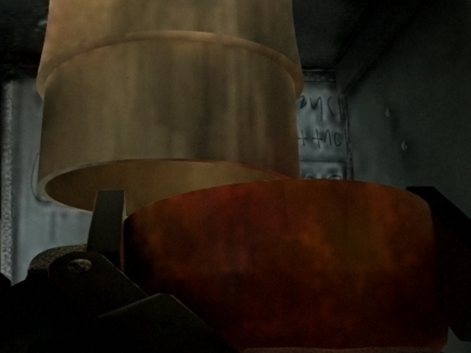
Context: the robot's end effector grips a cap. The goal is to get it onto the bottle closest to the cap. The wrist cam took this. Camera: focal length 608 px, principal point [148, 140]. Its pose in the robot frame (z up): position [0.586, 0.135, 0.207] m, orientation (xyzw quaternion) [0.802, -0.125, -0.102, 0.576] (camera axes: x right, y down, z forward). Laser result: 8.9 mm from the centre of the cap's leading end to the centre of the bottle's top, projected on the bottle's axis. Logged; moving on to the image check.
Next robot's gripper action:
Tilt the cap's rear end 2° to the left and 4° further from the camera, pivoting on its leading end. Move the cap 26.1 mm to the left and 2.5 mm further from the camera. Then push it straight on.
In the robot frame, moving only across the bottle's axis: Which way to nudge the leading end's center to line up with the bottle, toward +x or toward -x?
-x
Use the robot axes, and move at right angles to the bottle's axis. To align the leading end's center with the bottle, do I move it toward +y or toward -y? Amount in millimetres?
3.1 mm +y
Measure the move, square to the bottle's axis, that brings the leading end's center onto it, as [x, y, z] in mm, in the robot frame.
[-26.0, 3.1, 0.0]
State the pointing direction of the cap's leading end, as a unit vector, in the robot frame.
[-0.05, -0.06, -1.00]
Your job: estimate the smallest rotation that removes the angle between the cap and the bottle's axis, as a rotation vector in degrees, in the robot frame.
[4, -3, 0]
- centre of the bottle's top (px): [167, 195]
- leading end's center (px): [268, 226]
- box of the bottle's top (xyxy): [37, 158, 301, 220]
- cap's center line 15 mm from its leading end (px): [274, 286]
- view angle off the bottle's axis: 77°
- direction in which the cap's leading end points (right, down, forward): [-0.01, -0.92, 0.39]
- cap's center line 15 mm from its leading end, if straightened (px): [271, 286]
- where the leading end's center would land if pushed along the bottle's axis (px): [267, 192]
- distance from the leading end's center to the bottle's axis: 26.2 mm
